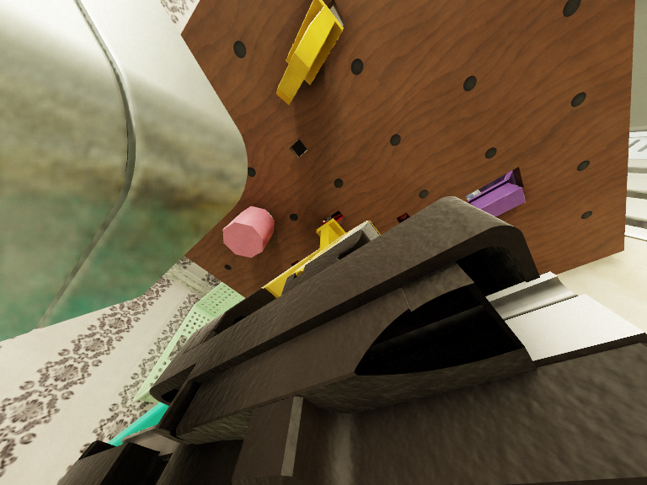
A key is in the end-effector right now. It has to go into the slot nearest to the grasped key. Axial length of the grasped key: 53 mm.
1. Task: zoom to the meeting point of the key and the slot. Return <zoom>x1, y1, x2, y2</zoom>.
<zoom>270, 160, 370, 260</zoom>
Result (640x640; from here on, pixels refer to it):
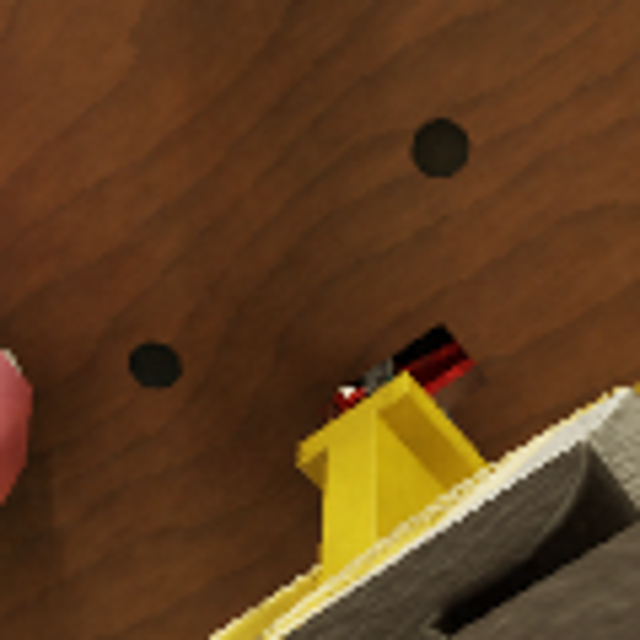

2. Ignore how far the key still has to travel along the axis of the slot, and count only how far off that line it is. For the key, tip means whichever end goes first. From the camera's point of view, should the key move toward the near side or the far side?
Toward the near side.

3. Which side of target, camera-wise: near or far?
Far.

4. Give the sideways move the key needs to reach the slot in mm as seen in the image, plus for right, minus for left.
-2.0 mm

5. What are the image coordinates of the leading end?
(418, 414)

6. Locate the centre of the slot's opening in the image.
(401, 395)

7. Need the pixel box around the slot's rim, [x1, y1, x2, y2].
[315, 321, 489, 463]

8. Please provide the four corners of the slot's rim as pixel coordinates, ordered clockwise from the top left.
(315, 410), (443, 321), (489, 379), (362, 463)

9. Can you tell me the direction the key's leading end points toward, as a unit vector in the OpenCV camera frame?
[0.02, -0.59, 0.81]

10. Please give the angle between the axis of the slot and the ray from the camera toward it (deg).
27°

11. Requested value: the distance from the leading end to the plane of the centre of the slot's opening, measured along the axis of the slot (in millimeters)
1.1 mm

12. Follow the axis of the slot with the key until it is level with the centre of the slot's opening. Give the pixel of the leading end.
(418, 409)
